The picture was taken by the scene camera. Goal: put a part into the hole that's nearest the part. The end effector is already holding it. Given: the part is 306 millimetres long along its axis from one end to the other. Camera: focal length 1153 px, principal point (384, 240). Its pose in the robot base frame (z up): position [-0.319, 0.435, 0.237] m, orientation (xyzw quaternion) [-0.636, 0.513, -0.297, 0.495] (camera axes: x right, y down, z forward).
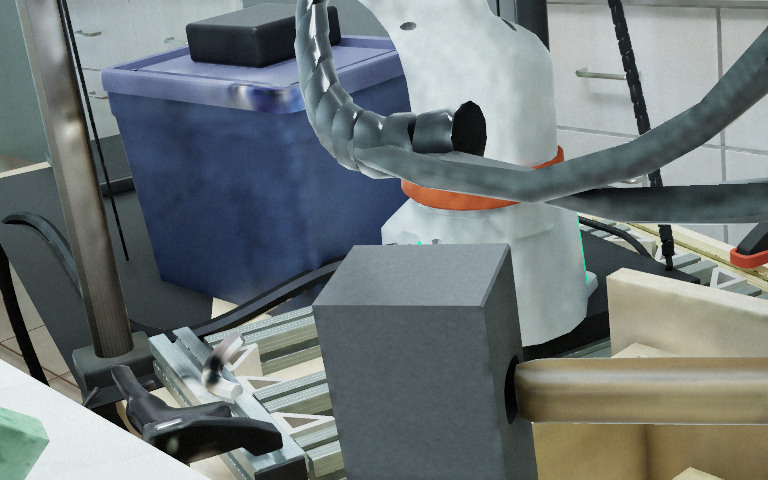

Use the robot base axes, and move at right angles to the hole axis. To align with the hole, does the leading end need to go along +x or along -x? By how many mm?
5 mm -x
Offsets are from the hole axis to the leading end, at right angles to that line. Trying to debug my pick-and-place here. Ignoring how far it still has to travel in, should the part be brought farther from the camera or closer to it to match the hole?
Closer
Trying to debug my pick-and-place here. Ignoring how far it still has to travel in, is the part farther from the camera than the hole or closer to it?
Farther
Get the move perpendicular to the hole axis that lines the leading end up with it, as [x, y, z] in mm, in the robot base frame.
[-4.5, 0.0, 2.9]
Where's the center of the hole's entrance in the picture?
(513, 389)
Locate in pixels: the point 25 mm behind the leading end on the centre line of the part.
(626, 391)
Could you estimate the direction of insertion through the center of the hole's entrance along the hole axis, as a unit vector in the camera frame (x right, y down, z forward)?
[-0.95, 0.02, 0.32]
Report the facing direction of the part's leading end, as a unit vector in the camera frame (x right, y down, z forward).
[-0.95, 0.04, 0.32]
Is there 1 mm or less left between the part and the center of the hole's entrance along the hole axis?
Yes
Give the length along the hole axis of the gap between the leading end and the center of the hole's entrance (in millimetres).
0
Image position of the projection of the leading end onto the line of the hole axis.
(514, 389)
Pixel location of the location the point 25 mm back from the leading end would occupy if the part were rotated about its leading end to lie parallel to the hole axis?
(626, 393)
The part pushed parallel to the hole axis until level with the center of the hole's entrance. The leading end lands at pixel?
(517, 390)
